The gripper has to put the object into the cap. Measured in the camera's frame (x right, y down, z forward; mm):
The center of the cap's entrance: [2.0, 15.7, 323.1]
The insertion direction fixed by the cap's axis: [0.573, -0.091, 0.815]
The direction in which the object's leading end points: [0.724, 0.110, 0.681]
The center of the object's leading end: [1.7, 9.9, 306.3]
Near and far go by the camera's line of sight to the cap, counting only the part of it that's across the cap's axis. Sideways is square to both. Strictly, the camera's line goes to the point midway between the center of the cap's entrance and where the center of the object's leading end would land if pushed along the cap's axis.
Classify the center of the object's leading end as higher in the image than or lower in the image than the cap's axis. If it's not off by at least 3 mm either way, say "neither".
higher
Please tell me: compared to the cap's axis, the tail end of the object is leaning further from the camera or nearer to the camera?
further
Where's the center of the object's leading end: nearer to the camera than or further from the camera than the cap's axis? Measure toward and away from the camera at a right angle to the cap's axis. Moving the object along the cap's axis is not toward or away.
nearer
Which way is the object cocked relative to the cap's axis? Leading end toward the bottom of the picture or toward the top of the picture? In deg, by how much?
13 degrees down
